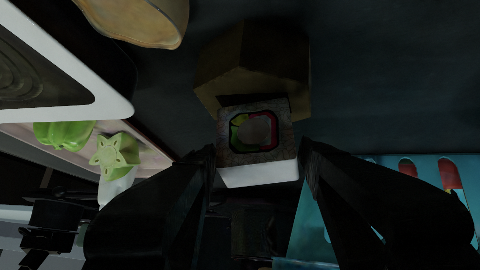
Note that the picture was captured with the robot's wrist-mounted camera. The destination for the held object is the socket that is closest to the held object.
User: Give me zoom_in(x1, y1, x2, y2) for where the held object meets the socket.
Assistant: zoom_in(210, 90, 340, 220)
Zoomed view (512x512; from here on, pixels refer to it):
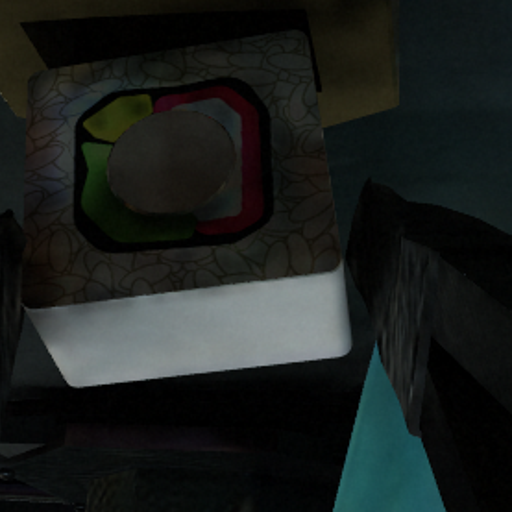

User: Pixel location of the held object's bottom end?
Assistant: (177, 100)

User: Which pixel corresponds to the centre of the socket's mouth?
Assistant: (175, 58)

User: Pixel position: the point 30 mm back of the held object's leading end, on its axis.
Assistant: (190, 289)

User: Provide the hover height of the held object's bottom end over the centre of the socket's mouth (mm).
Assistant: 6 mm

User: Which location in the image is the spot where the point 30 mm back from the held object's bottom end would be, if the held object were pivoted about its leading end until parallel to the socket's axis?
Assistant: (159, 309)

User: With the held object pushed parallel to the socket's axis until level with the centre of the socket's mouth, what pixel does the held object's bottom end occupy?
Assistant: (181, 59)

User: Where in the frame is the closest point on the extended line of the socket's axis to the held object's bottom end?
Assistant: (171, 99)

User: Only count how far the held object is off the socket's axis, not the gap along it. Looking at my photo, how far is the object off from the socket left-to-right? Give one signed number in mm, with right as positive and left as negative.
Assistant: +1 mm

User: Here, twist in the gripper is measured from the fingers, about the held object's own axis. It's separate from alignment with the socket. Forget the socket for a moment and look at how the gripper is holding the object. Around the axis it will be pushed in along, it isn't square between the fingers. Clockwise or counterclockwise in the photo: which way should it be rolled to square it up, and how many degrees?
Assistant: clockwise, 11 degrees

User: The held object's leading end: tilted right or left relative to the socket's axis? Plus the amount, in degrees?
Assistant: left, 7 degrees

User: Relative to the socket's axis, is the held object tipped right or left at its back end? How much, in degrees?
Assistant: right, 7 degrees

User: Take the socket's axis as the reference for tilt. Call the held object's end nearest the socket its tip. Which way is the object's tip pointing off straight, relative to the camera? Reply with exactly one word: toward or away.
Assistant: away

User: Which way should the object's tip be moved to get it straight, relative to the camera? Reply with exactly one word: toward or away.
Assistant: toward

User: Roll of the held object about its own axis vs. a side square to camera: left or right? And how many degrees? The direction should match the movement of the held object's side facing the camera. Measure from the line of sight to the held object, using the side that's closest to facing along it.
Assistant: left, 7 degrees
